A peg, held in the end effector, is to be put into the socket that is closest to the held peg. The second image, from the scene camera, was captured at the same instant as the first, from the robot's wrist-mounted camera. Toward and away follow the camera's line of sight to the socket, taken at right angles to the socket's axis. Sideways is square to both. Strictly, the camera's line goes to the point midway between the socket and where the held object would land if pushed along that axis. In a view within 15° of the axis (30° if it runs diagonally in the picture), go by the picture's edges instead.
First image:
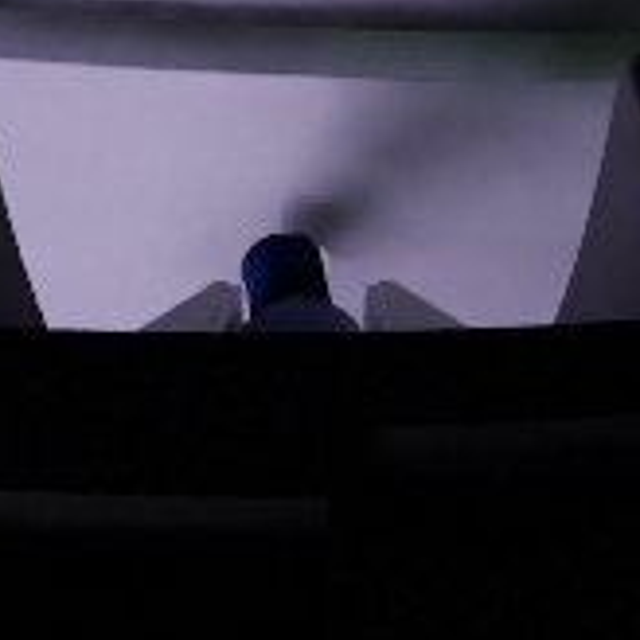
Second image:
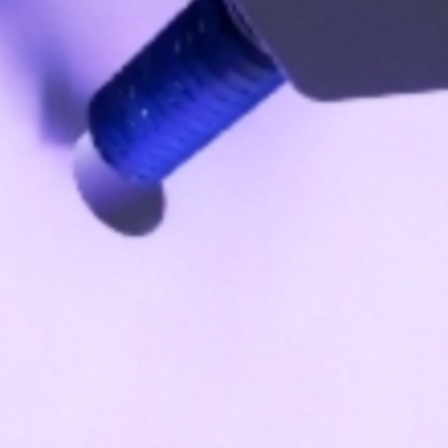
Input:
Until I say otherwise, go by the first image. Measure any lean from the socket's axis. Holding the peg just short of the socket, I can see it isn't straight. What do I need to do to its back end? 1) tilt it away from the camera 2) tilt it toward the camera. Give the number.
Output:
1

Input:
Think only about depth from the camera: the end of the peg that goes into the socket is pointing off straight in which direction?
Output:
Away from the camera

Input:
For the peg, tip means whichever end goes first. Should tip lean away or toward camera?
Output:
toward

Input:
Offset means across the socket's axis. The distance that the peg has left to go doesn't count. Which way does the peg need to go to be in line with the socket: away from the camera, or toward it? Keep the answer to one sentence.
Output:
It needs to go away from the camera.

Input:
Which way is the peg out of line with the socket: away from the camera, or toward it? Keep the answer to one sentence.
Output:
It is out of line toward the camera.

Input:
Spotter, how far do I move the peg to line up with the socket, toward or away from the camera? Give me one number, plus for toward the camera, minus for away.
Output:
-3.3 mm
